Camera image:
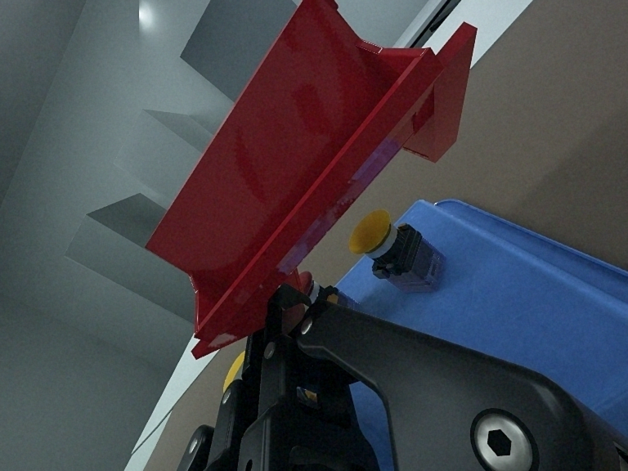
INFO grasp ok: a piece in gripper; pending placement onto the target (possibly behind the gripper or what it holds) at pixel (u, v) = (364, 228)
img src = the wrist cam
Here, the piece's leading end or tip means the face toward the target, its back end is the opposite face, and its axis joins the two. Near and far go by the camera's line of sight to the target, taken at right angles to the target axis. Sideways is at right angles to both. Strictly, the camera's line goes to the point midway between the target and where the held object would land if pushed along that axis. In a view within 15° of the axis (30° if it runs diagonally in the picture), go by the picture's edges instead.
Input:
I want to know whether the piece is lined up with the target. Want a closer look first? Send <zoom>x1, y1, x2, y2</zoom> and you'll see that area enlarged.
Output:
<zoom>100, 90, 450, 440</zoom>
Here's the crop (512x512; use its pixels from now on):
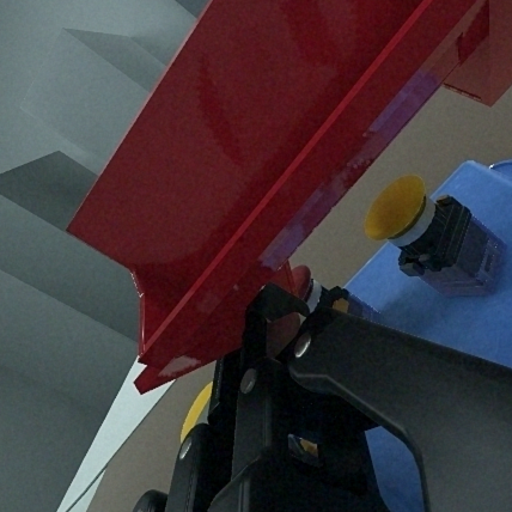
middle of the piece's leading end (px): (330, 143)
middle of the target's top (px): (387, 202)
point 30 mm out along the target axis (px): (343, 166)
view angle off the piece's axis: 65.5°
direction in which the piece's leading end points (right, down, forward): [0.74, 0.47, 0.47]
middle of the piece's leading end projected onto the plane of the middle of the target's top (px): (393, 195)

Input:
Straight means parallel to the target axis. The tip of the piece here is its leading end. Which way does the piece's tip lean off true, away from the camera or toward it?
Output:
Away

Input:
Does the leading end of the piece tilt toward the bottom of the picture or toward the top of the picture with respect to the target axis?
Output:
up

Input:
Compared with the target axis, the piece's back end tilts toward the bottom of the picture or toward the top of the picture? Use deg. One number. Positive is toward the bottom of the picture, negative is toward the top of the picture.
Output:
+1.7
